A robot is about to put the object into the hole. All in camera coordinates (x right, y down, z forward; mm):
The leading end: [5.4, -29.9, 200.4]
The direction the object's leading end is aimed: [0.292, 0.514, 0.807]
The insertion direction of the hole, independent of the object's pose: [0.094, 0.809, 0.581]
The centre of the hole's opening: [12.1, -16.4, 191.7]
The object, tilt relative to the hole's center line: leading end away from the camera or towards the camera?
away
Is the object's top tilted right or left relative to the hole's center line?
left
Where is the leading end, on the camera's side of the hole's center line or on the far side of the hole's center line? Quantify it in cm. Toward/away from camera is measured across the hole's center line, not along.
1.5 cm to the far side
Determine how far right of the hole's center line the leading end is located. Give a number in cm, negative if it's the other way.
-0.6
